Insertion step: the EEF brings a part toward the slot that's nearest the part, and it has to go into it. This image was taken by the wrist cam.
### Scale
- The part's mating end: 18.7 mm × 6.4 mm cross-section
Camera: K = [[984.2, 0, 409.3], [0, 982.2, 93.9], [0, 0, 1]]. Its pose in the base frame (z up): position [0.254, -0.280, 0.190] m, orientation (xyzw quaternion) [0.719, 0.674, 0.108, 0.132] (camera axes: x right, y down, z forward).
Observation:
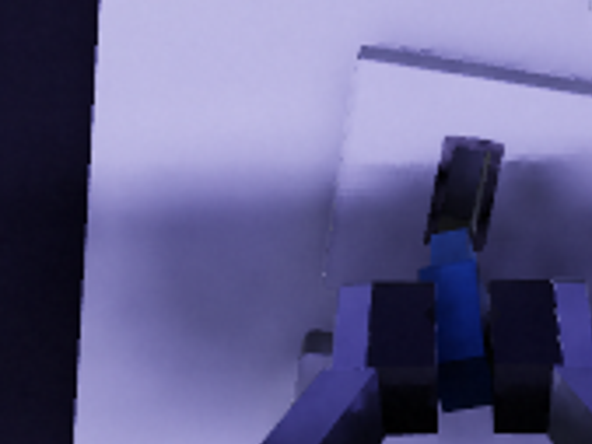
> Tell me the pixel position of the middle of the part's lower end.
(461, 274)

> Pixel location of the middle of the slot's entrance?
(463, 194)

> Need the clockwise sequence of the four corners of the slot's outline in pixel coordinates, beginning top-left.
(453, 145), (492, 152), (473, 241), (436, 235)

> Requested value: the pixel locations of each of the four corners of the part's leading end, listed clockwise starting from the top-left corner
(430, 235), (466, 227), (491, 312), (456, 319)

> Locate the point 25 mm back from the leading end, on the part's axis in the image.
(463, 375)

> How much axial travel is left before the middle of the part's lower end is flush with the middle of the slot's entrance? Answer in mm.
23.8 mm

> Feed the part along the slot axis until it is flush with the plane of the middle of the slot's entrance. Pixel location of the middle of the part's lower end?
(458, 213)

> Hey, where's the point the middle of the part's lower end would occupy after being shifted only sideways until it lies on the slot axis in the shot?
(468, 253)

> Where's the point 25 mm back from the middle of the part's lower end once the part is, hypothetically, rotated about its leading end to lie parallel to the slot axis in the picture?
(466, 359)

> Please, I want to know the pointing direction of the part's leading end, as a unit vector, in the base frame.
[-0.12, 0.02, -0.99]

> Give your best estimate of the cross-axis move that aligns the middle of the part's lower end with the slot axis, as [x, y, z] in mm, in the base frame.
[-4.1, 1.3, 0.0]

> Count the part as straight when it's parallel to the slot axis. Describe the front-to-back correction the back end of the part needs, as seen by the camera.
Leaning toward the camera

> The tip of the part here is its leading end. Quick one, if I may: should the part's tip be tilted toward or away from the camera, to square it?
Away

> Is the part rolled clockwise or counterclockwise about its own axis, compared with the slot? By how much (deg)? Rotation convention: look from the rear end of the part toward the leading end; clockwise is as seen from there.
counterclockwise, 24 deg

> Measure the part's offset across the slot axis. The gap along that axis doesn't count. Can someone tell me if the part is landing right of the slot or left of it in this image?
It's landing left of it.

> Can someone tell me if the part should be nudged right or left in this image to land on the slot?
It should be nudged right.

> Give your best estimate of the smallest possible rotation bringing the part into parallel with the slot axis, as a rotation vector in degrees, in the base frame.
[-1, -7, 0]

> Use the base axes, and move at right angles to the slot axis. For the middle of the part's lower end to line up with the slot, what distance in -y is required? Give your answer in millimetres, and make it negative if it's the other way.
-1.3

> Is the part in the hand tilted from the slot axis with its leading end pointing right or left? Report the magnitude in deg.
right, 1 deg

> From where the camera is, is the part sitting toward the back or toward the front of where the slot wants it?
back

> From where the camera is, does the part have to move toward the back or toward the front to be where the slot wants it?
front

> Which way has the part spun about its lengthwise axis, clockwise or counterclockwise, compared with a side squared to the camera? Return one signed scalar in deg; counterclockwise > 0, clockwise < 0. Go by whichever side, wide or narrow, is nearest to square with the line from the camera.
13

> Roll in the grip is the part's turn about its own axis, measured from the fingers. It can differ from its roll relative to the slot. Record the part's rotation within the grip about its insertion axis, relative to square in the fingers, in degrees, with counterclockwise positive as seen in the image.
+13°

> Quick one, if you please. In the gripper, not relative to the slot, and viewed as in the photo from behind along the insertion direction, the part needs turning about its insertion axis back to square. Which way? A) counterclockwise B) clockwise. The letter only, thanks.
B
